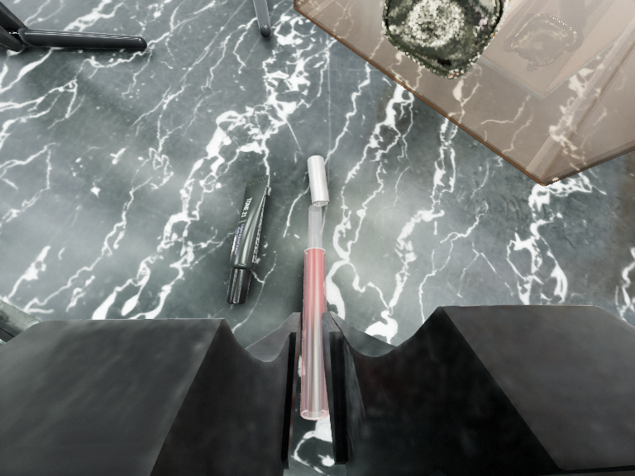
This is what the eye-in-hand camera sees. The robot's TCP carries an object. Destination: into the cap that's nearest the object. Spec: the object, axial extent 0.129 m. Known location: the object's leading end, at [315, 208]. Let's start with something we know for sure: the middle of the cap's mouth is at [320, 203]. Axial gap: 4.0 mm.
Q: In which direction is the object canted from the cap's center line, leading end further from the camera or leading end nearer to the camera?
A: Further
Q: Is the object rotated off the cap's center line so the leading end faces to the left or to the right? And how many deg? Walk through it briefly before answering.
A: Leading end at [315, 208]
50 mm back along its center line: [314, 269]
If it were straight, that would be at [322, 271]
The difference has a component of 6.5 px to the left
At about 1.39 px/mm, that's 6.5 / 1.39 = 4.7 mm
Its tail end leans asin(4.7 / 50) = 5° that way, so its leading end points to the right
Final answer: 5° right
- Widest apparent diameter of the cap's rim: 15 px
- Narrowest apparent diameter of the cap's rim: 5 px
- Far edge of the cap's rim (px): [320, 206]
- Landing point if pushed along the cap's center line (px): [314, 203]
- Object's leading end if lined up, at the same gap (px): [321, 208]
